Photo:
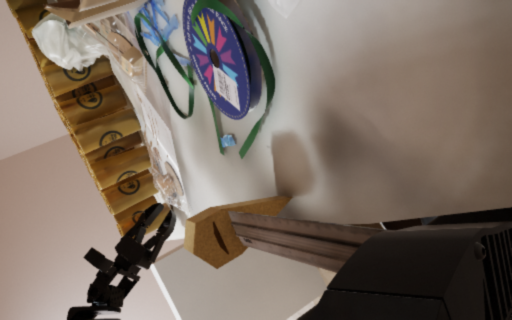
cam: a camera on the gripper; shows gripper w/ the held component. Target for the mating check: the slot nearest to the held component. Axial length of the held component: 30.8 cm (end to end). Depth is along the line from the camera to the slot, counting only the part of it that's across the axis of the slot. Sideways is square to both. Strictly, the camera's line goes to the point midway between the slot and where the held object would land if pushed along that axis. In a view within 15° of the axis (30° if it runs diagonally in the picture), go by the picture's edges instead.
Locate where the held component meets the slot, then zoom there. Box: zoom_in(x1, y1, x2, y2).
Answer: zoom_in(170, 180, 310, 320)
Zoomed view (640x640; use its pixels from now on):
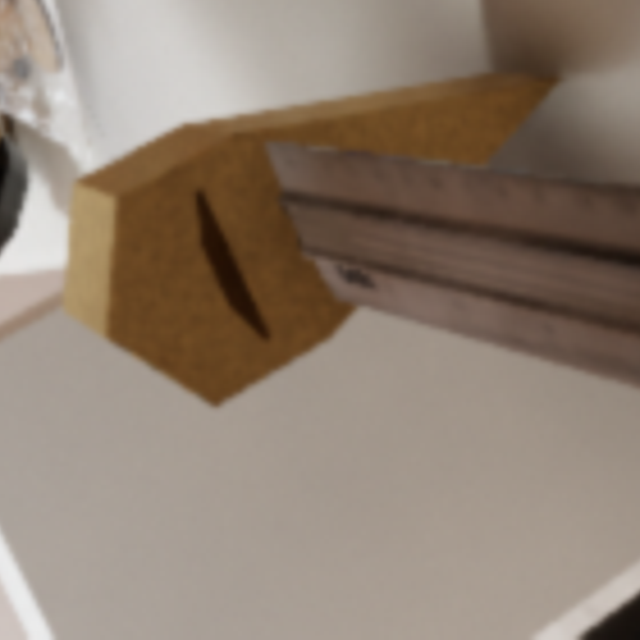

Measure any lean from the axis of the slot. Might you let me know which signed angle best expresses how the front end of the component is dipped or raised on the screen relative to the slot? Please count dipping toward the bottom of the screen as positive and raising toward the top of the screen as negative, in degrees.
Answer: +2°

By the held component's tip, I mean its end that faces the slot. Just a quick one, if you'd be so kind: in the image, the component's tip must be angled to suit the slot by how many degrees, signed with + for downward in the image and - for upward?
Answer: -2°

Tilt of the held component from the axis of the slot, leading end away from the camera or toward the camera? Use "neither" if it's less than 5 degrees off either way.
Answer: neither
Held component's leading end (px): (297, 223)
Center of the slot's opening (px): (226, 269)
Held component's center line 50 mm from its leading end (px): (423, 250)
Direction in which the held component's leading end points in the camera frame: [-0.44, 0.07, 0.89]
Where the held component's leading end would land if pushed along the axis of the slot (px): (241, 206)
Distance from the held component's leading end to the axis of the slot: 13 mm
